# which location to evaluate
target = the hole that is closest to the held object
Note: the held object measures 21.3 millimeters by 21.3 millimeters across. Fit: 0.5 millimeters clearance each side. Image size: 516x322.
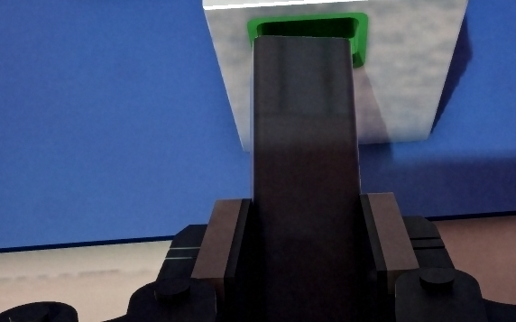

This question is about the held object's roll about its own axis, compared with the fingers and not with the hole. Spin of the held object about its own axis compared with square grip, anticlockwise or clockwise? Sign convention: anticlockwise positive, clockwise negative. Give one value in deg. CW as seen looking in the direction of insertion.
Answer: -7

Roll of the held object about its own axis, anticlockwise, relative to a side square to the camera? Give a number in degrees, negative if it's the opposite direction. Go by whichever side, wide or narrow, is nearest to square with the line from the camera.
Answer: -6

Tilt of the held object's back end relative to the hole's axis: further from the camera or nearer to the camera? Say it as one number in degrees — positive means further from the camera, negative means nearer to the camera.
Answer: -3

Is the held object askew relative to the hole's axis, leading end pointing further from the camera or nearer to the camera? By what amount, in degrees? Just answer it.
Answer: 3° further

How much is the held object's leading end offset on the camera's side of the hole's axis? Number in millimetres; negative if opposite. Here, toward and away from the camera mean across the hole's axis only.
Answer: -0.3

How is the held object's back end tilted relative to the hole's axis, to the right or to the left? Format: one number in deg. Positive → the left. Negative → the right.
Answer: 1

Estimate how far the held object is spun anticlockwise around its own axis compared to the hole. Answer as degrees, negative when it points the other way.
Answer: -8

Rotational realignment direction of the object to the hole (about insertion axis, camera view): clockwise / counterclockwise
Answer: counterclockwise
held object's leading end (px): (298, 61)
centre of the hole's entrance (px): (309, 44)
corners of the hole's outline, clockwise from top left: (255, 22), (359, 16), (356, 64), (263, 70)
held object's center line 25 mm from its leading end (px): (302, 163)
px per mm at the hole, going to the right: 4.4
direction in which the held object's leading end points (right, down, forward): [-0.05, -0.89, 0.46]
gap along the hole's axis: 3.9 mm
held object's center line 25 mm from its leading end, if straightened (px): (305, 165)
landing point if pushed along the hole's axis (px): (298, 46)
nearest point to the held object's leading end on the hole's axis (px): (310, 60)
